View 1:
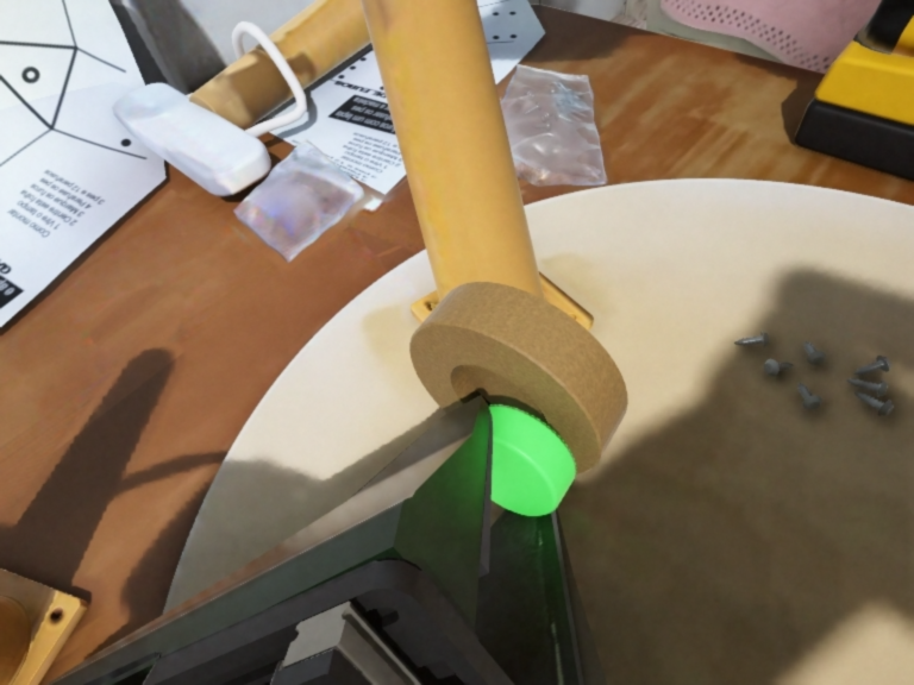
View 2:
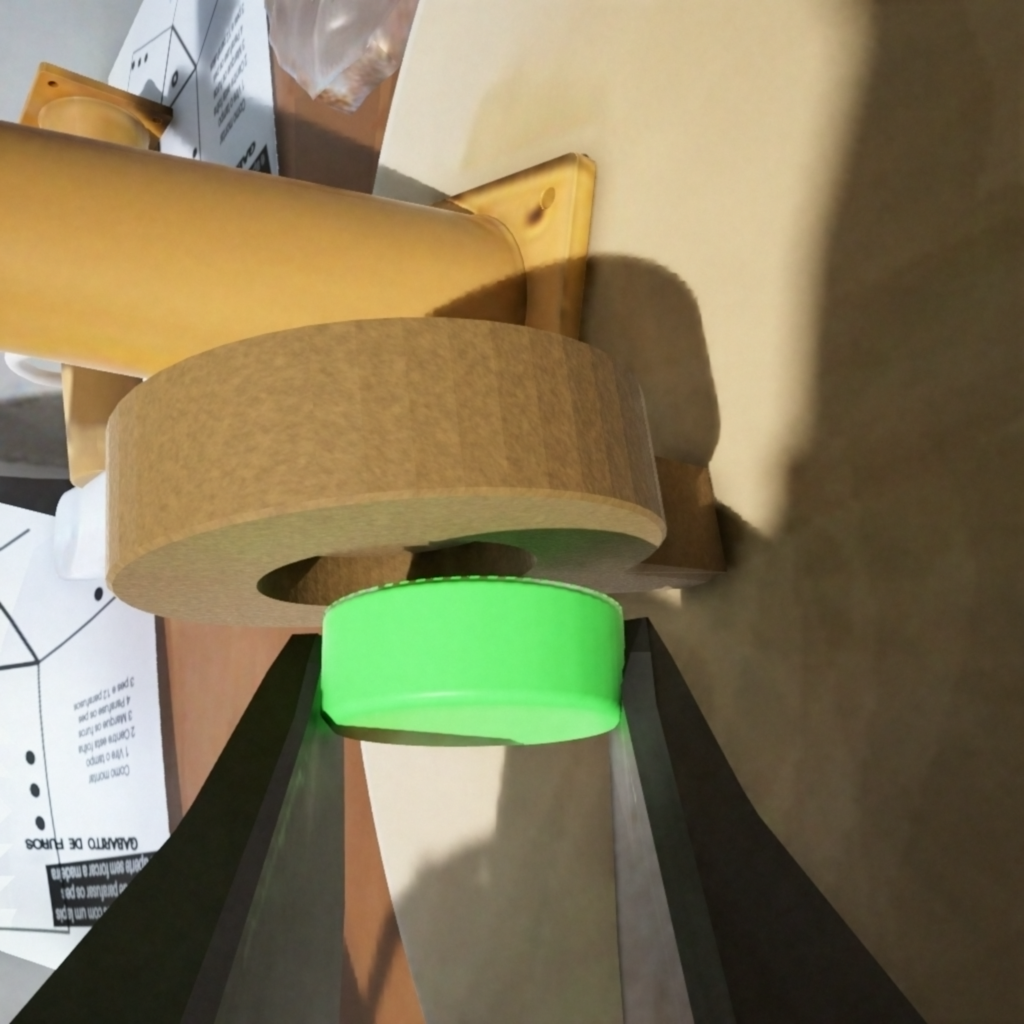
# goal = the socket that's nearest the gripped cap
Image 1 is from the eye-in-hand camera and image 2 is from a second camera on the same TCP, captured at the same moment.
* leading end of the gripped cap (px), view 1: (523, 447)
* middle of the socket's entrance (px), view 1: (497, 404)
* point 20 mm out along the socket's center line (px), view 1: (461, 456)
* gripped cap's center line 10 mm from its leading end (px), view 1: (505, 473)
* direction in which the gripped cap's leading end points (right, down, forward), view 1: [0.55, -0.61, 0.58]
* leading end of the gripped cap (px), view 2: (474, 620)
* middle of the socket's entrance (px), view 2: (399, 577)
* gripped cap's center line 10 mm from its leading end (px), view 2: (475, 711)
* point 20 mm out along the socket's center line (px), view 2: (414, 741)
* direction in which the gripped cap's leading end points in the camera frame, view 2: [-0.02, -0.93, 0.37]
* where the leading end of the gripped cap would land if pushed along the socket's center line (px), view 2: (466, 550)
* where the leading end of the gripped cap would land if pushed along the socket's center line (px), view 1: (536, 426)

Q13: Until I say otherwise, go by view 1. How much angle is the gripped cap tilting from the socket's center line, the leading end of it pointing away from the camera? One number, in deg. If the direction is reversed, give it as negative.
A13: 8

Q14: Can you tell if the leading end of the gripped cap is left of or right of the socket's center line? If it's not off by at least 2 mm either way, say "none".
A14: right

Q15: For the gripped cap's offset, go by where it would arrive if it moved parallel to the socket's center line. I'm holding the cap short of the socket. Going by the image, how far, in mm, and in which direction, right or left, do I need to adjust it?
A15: 13.1 mm, left

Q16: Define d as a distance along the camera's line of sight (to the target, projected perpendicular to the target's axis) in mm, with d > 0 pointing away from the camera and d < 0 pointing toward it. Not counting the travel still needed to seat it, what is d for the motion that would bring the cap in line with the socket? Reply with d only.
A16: 3.2

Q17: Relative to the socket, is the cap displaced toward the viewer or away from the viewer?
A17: Toward the viewer

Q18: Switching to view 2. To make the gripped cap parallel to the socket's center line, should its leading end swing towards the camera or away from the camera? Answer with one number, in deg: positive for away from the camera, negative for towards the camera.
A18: -5

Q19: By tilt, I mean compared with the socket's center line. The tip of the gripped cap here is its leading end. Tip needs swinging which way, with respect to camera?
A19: Toward the camera.

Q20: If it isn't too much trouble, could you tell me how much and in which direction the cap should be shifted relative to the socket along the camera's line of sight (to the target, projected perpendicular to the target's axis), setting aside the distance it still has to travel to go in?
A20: 10.7 mm away from the camera

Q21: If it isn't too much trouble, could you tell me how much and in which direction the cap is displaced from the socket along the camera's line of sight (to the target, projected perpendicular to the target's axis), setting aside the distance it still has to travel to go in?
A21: 10.7 mm toward the camera
